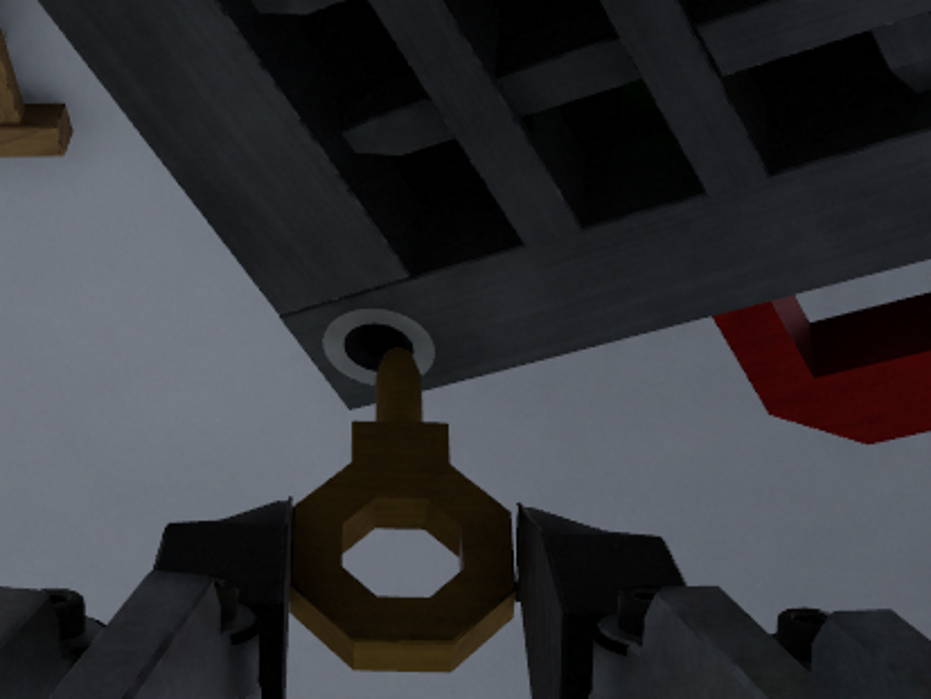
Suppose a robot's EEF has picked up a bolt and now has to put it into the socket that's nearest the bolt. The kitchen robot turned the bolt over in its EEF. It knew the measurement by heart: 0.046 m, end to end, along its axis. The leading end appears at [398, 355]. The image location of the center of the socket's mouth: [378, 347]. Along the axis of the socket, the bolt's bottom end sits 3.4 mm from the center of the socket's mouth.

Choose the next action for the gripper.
Swing the bolt's rear end 7° left, pivoting on its leading end. Move the bolt 2.7 mm left and 2.9 mm away from the camera. Then push it straight in.
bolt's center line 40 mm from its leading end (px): [402, 616]
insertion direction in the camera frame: [0.15, -0.63, 0.76]
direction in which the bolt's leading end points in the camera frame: [0.03, -0.63, 0.77]
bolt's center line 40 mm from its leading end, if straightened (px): [360, 614]
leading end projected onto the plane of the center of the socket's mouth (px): [400, 336]
